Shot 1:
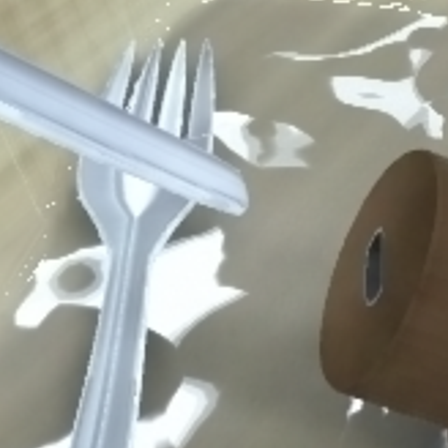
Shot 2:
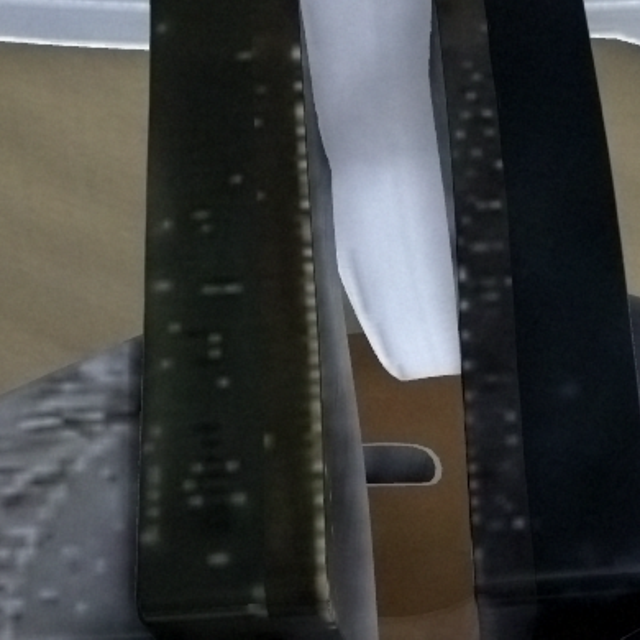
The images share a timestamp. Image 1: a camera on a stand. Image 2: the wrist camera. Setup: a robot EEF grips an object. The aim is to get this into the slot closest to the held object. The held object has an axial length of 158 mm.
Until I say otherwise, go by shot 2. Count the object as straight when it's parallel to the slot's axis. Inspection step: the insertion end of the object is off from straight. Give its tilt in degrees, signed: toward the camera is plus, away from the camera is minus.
-20°
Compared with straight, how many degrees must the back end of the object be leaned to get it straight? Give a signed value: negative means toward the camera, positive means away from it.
+20°
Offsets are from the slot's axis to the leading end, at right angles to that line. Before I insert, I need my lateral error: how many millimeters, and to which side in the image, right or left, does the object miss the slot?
3.3 mm, right
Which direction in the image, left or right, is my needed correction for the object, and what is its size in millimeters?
Left, 3.3 mm
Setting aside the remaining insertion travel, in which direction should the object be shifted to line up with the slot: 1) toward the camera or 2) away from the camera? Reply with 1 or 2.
2
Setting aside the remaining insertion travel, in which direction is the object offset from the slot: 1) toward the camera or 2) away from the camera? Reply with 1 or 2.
1
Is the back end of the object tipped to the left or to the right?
left
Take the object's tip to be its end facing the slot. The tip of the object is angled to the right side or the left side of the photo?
It is angled to the right side.
